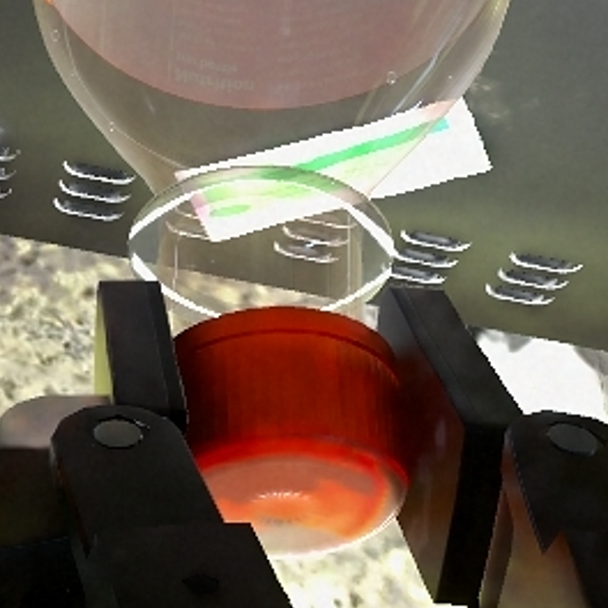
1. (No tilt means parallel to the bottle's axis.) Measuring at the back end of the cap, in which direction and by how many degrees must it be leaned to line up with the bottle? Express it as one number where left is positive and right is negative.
+4°

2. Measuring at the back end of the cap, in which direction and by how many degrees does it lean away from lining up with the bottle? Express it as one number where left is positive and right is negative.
-4°

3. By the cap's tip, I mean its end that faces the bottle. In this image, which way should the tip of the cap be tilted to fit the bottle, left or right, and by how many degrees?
Right, 4 degrees

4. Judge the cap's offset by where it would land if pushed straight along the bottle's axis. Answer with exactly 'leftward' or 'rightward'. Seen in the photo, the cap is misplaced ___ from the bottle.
rightward
